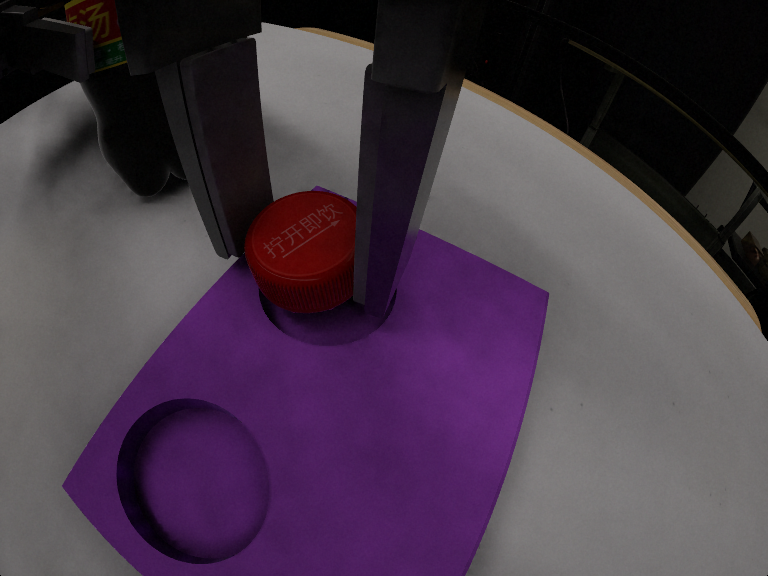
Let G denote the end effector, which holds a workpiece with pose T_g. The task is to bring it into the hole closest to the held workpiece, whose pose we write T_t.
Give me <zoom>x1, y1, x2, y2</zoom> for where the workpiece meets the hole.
<zoom>170, 170, 460, 460</zoom>
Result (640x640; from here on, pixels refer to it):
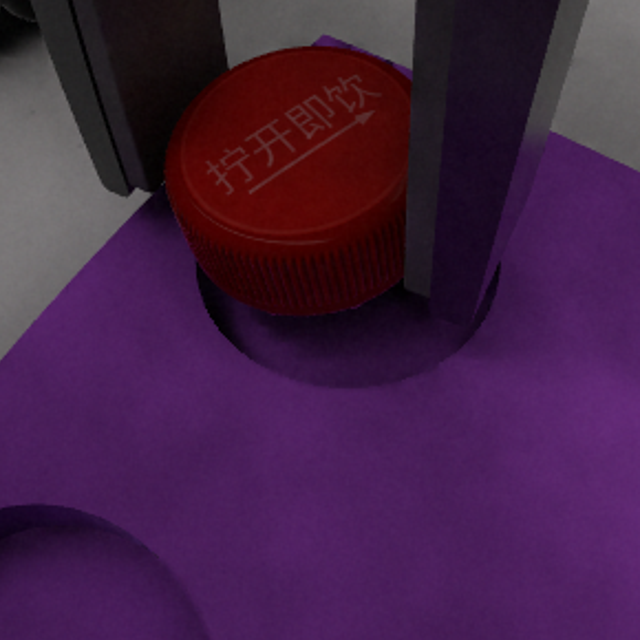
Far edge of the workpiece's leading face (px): (313, 109)
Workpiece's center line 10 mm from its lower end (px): (300, 148)
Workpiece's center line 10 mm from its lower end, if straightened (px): (310, 143)
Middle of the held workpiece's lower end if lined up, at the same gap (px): (348, 237)
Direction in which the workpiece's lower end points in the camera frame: [-0.05, 0.51, 0.86]
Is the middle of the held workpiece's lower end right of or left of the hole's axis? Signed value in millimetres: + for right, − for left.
-4.2
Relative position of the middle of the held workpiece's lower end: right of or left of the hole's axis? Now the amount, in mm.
4.2 mm left
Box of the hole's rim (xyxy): [196, 139, 498, 388]
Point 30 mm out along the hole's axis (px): (356, 36)
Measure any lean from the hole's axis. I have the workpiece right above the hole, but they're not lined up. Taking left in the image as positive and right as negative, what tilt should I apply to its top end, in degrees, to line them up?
-6°
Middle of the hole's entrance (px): (348, 248)
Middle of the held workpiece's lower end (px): (312, 203)
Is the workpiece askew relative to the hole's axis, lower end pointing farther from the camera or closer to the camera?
Farther
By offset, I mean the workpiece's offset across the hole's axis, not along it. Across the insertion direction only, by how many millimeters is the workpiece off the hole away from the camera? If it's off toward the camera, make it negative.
+5.0 mm
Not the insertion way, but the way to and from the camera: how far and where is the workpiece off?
5.0 mm too far from the camera
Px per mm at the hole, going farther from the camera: 7.0
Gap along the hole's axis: 2.1 mm
